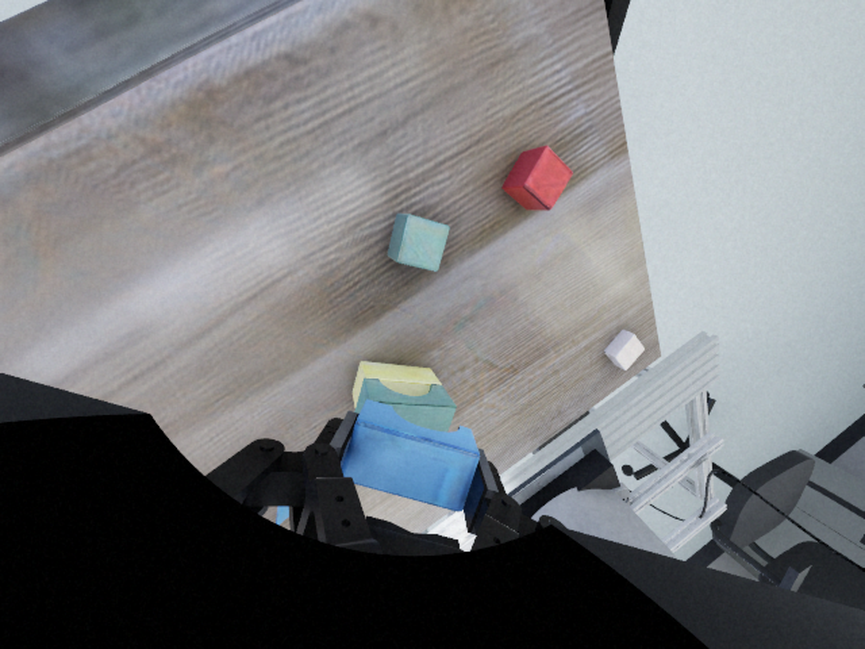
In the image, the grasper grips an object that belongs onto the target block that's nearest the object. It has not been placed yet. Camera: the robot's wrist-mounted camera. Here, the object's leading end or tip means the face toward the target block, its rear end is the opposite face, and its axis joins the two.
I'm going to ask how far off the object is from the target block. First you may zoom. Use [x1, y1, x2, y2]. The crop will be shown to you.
[260, 290, 460, 490]
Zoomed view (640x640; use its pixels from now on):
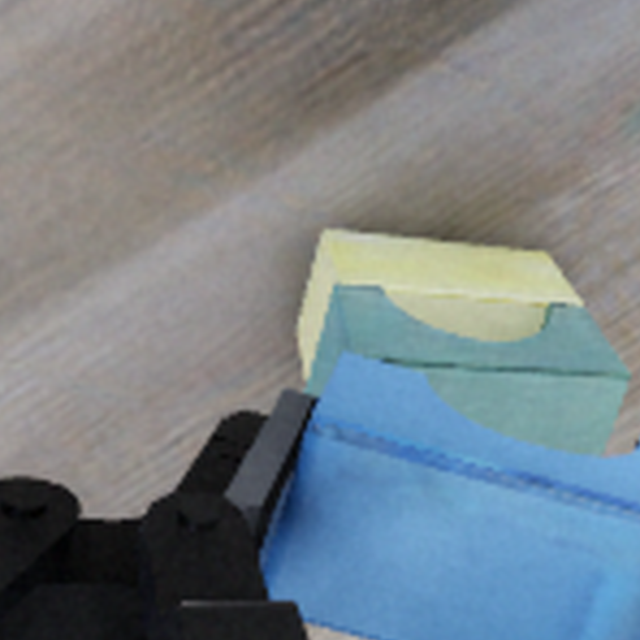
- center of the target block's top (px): [482, 430]
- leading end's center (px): [486, 479]
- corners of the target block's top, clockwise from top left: [352, 356], [634, 374], [593, 492], [317, 489]
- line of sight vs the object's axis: 25 degrees
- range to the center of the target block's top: 21.5 cm
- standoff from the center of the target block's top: 26.8 mm
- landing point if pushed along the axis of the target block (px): [451, 389]
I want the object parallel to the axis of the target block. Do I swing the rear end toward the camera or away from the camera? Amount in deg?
20 degrees away
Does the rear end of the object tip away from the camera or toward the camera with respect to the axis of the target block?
toward
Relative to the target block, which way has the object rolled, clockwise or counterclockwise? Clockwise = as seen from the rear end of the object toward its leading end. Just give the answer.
clockwise
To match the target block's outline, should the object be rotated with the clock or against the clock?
against
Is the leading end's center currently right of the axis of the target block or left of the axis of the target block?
left
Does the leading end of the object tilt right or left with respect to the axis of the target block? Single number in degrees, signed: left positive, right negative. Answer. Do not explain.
-10
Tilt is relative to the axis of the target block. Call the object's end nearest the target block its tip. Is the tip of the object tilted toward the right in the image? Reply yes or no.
yes
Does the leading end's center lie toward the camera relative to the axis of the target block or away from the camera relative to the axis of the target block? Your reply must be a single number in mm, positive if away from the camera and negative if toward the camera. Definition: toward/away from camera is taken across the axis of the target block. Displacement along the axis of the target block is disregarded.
-12.6
